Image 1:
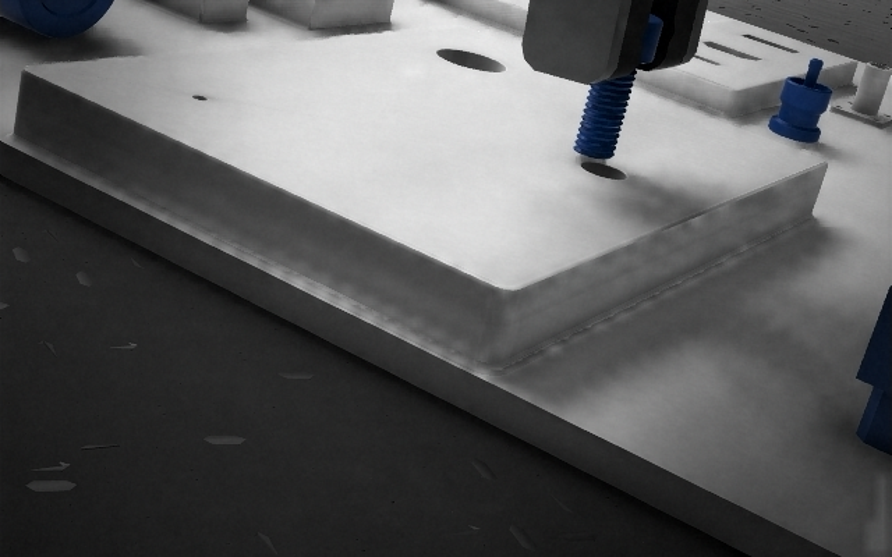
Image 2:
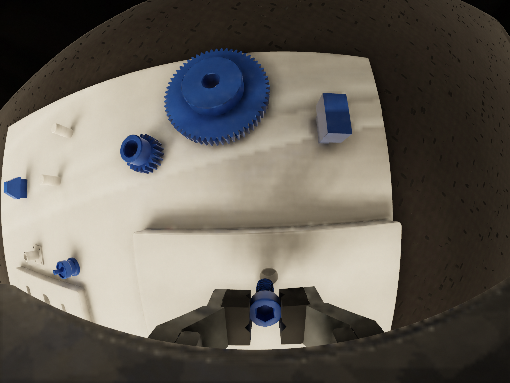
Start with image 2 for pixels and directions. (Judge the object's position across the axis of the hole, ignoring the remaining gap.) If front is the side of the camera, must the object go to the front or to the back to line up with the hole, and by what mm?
To the front, 4 mm.
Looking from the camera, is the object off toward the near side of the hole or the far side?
Far side
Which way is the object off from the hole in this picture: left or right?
left
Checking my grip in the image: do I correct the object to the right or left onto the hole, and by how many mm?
Right, 2 mm
